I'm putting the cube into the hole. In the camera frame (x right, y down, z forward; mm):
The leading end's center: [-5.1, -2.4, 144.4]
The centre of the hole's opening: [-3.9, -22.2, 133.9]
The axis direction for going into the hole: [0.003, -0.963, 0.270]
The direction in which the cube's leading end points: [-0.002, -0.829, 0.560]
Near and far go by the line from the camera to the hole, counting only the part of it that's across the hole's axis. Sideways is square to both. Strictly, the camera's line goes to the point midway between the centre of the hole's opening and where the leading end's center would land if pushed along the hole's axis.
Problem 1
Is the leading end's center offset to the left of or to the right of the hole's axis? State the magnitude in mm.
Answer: left, 1 mm
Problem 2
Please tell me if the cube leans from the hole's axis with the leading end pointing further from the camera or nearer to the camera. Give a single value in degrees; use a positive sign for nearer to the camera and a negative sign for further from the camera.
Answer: -18
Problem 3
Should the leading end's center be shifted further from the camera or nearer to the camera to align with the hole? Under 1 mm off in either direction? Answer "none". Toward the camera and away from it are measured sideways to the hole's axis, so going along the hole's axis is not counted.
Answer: nearer
